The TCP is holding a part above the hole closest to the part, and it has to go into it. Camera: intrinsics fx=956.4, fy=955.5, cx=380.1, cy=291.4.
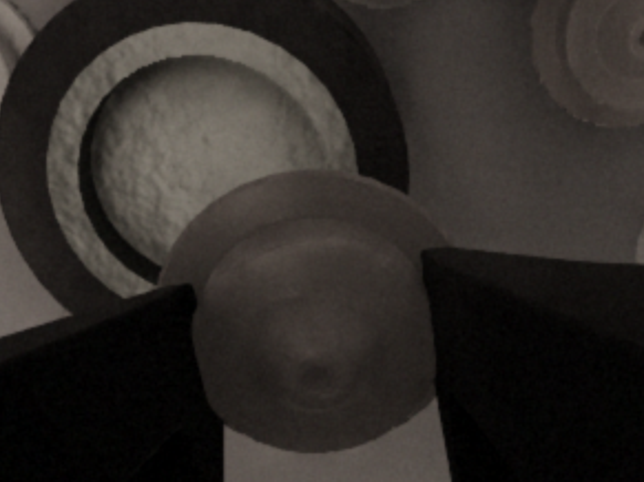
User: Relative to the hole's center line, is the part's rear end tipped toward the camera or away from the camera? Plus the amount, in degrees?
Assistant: 5 degrees away
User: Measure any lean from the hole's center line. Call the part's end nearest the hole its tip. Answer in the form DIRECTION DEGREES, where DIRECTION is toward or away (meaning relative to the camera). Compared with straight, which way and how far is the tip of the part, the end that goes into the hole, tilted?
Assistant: toward 5
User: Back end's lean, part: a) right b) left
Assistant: a
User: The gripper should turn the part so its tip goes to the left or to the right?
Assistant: So the tip goes to the right.
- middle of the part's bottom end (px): (315, 312)
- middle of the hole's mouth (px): (204, 181)
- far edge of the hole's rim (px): (177, 293)
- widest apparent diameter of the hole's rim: 254 px
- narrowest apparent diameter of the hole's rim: 237 px
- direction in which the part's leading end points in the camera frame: [-0.07, -0.45, 0.89]
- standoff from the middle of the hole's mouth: 37 mm
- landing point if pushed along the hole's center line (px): (320, 202)
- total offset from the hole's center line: 15 mm
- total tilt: 6 degrees
